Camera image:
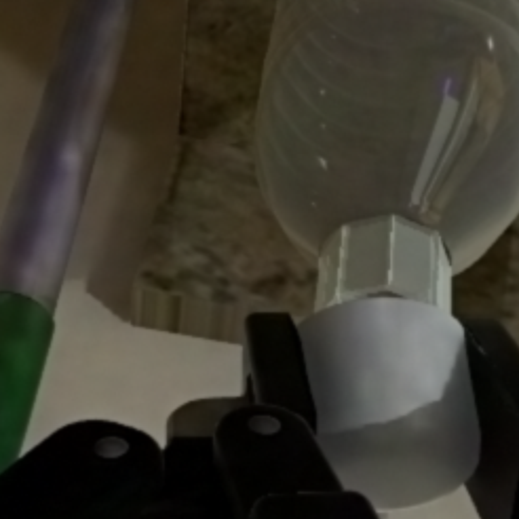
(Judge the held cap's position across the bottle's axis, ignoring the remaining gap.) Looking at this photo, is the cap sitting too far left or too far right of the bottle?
It's sitting too far left.
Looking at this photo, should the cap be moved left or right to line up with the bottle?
It should be moved right.
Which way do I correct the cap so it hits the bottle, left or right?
right
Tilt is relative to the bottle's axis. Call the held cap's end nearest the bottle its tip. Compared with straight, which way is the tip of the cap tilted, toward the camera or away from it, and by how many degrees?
Toward the camera, 9°
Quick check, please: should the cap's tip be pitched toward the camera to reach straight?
No
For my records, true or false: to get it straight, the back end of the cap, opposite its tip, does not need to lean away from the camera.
True
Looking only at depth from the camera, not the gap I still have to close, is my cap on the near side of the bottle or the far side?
It's on the near side.
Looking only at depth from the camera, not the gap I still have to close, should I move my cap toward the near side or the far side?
Toward the far side.
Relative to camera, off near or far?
Near
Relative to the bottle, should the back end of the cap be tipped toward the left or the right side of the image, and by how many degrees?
Toward the left side, 8 degrees
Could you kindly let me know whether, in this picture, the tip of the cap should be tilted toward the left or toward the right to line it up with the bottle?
The tip should be tilted toward the right.
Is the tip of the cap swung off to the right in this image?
No.
